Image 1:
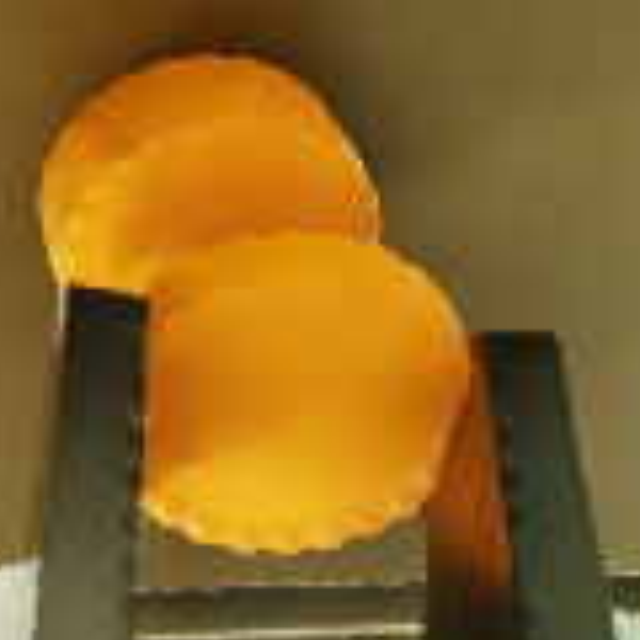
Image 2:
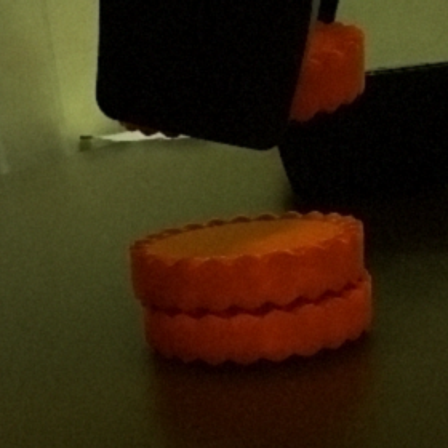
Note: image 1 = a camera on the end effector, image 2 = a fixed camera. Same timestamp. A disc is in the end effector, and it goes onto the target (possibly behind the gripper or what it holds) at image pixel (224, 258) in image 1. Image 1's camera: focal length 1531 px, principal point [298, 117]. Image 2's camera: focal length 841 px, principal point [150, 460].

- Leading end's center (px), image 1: [285, 372]
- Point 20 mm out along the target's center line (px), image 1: [276, 398]
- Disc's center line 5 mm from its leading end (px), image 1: [289, 412]
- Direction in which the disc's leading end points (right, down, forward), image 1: [-0.09, -0.54, 0.84]
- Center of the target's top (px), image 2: [243, 232]
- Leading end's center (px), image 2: [238, 103]
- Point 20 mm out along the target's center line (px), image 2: [231, 73]
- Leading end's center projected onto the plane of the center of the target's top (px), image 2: [247, 230]
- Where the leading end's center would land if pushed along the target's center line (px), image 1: [242, 260]
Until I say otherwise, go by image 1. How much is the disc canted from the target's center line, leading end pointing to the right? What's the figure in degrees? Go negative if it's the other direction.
10
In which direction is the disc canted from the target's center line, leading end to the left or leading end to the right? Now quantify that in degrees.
Right, 10 deg
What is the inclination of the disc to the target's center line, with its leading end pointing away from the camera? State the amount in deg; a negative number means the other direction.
3
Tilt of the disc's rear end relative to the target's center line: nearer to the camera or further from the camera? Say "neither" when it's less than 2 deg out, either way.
Nearer
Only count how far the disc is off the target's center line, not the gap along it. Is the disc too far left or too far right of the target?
right
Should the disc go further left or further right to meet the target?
left
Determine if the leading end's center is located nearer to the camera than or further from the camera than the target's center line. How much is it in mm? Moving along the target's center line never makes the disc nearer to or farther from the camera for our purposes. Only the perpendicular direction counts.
Further, 1.1 mm
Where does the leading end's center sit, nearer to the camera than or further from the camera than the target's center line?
Further
